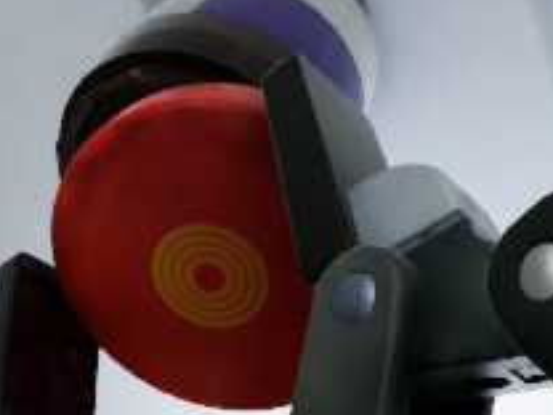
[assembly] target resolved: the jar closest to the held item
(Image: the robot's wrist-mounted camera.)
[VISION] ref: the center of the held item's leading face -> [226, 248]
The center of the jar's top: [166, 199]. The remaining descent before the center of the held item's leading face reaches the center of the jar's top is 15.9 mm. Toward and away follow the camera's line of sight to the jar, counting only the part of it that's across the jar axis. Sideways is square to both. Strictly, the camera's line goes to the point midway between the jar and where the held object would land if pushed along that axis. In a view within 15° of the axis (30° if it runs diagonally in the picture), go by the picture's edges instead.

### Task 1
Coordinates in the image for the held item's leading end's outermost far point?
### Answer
[150, 349]
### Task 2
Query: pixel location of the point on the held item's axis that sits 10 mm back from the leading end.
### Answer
[210, 274]
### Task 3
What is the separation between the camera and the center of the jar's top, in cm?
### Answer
14.7 cm
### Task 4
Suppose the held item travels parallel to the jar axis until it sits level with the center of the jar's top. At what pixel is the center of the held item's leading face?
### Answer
[252, 202]
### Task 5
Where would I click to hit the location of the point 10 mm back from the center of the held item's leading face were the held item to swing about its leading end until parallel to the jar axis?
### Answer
[207, 281]
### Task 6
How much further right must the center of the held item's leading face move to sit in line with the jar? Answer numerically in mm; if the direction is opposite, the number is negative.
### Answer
-15
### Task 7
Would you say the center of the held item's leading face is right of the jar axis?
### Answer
Yes
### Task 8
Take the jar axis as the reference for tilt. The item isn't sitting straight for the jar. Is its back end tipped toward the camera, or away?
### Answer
Toward
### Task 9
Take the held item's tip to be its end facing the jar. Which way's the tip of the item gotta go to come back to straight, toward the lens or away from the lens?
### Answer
Toward
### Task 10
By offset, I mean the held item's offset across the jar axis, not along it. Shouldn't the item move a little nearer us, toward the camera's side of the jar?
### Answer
No
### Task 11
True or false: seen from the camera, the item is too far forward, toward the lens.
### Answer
True
